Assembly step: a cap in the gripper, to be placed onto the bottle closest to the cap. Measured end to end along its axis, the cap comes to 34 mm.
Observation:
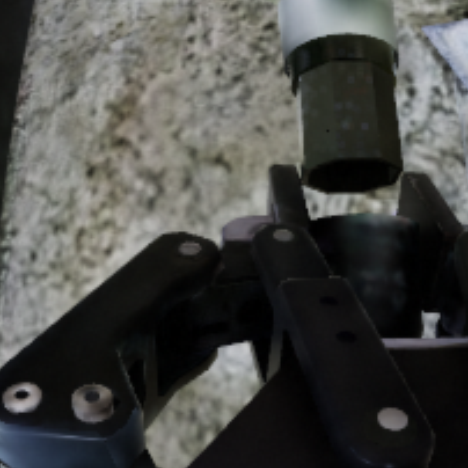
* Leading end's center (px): (357, 229)
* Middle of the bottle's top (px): (351, 177)
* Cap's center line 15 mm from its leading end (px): (359, 289)
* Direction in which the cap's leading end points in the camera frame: [0.02, -0.95, 0.30]
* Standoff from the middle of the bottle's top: 0.011 m
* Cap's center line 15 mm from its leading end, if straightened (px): (361, 289)
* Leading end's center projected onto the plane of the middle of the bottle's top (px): (354, 187)
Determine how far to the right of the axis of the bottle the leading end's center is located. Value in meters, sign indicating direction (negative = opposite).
0.001
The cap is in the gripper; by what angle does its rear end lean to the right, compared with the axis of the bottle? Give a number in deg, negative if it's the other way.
-2
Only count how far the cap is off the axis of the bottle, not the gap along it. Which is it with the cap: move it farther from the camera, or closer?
Move it closer to the camera, 8 mm.
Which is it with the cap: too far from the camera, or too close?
Too far from the camera, 8 mm.
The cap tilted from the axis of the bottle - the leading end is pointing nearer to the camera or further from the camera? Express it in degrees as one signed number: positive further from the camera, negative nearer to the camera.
-3
